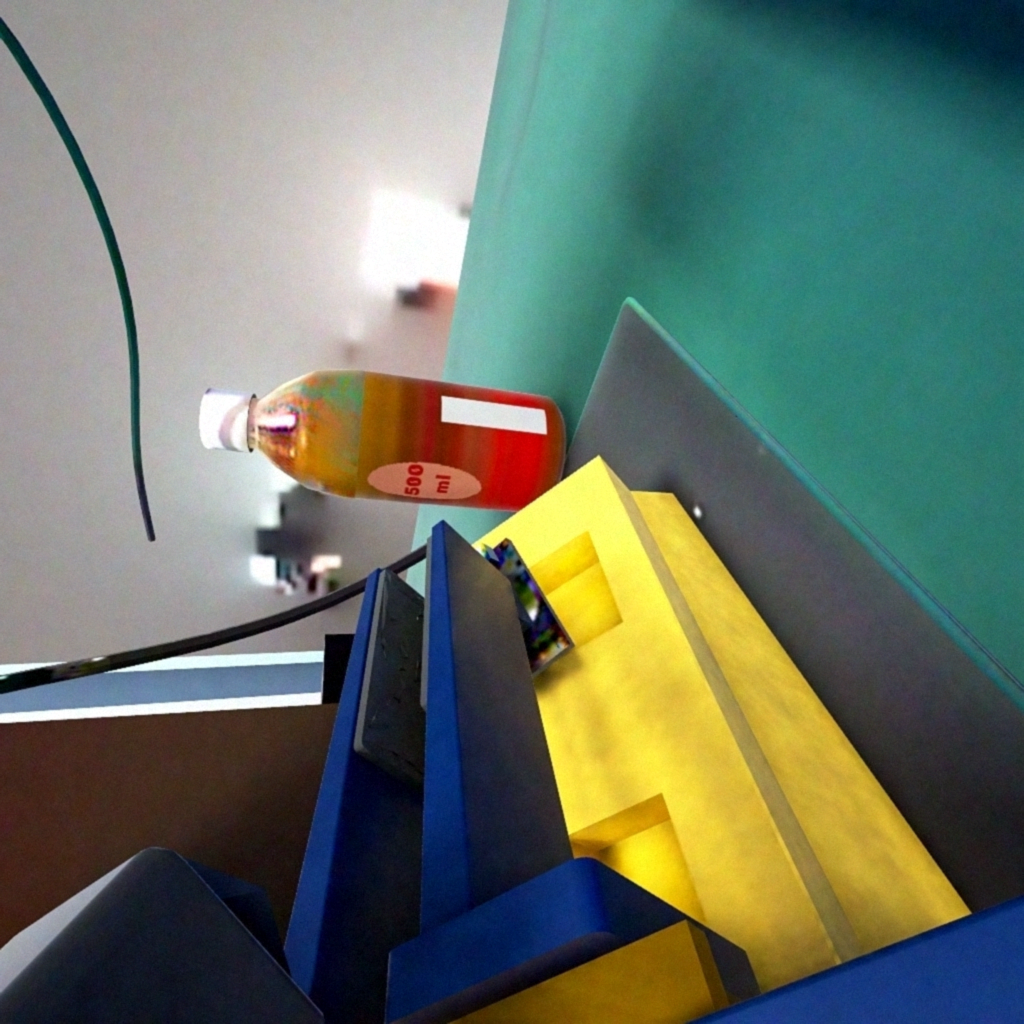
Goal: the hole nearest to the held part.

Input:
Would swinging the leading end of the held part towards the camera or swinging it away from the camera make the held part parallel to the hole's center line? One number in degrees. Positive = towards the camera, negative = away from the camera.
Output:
17

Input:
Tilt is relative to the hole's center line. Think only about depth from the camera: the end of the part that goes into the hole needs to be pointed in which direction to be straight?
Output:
Toward the camera

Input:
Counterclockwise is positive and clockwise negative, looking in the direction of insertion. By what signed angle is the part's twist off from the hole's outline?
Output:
+8°

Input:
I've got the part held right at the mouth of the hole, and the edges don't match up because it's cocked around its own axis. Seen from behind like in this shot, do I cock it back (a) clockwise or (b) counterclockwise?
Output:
a

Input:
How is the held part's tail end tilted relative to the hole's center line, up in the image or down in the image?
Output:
Down

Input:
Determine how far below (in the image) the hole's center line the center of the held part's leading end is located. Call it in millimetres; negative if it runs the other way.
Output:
17
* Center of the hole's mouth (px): [553, 603]
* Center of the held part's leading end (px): [491, 629]
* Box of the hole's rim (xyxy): [498, 528, 623, 684]
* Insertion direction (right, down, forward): [0.61, 0.54, 0.58]
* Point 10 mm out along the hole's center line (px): [534, 588]
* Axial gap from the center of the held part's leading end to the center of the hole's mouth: 18 mm
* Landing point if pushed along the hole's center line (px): [528, 654]
